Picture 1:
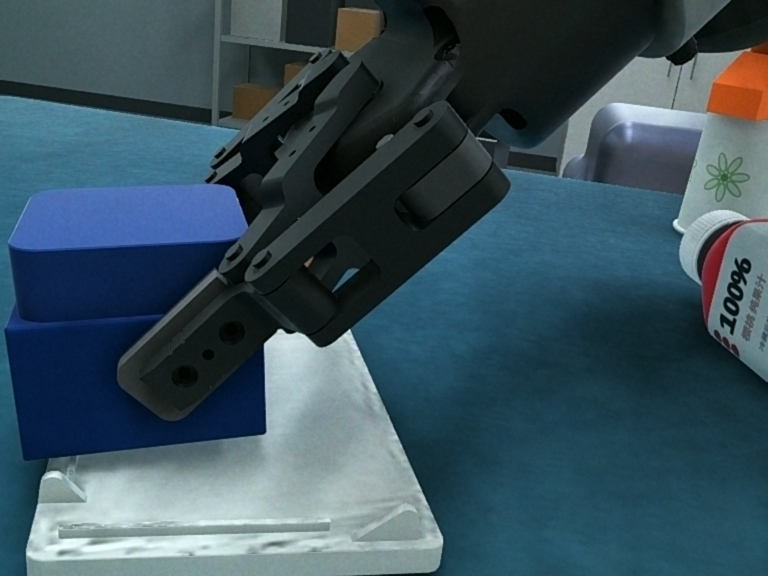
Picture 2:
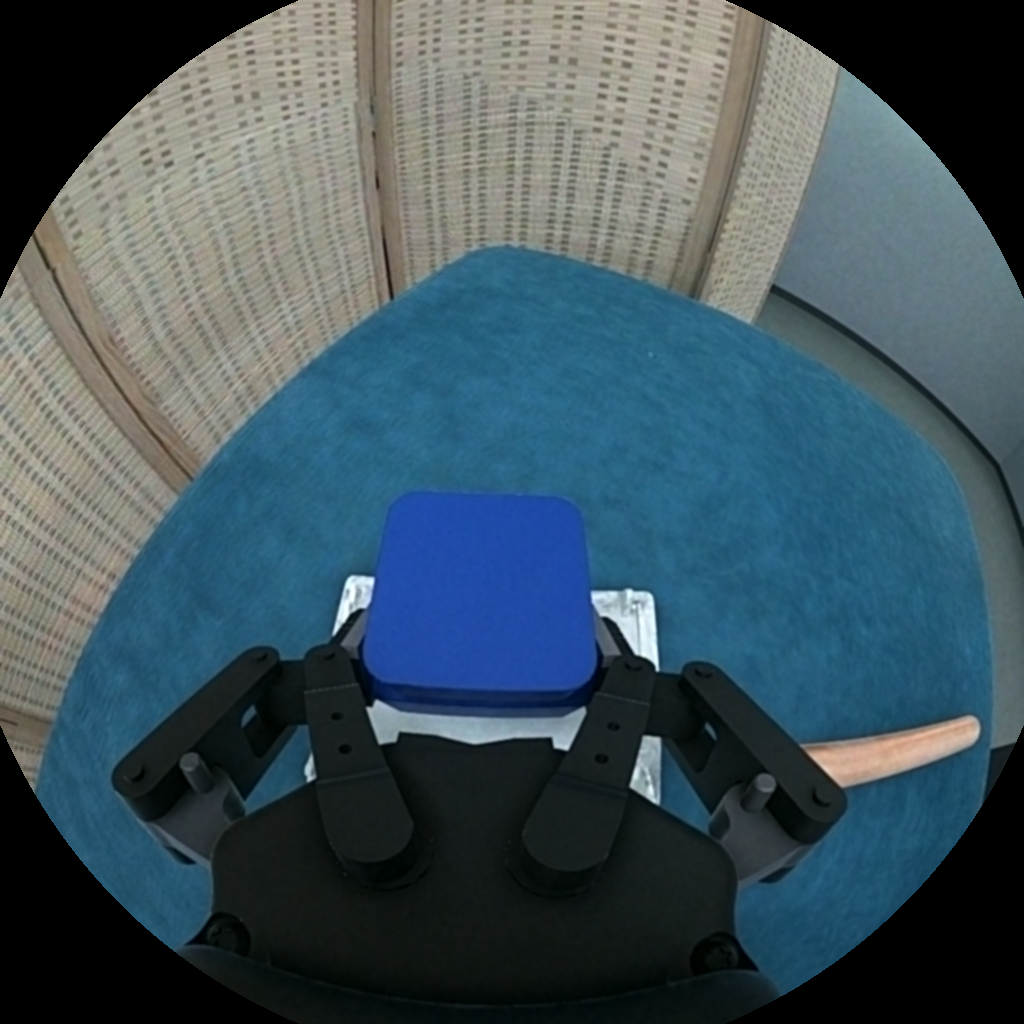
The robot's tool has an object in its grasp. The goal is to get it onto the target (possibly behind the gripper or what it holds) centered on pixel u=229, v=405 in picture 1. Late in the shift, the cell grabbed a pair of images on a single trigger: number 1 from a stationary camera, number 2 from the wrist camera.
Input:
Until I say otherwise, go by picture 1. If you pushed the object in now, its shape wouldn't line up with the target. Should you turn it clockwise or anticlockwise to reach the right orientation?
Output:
Turn it clockwise.
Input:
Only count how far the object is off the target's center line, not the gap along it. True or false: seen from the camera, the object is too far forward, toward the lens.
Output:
True
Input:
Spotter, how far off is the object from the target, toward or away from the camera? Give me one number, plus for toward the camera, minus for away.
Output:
+4 mm
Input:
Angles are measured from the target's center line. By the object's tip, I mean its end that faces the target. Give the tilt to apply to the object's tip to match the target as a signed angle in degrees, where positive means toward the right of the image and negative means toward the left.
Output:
-4.3°
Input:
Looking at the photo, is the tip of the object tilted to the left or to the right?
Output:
To the right.
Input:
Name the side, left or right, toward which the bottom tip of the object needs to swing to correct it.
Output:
left
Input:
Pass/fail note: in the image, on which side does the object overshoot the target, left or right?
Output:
Left
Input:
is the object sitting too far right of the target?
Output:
no
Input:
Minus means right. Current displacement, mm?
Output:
25 mm
